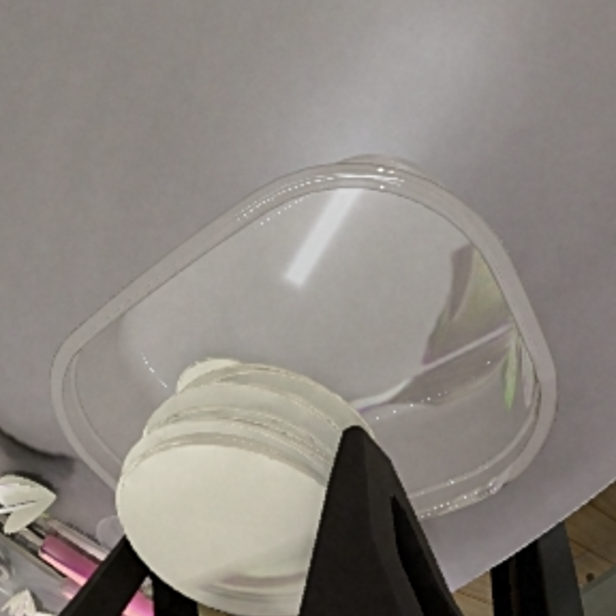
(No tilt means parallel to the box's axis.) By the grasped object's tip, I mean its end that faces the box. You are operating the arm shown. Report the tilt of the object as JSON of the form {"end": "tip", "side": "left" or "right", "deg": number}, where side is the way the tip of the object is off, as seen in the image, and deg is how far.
{"end": "tip", "side": "right", "deg": 2}
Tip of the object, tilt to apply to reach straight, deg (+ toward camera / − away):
5°
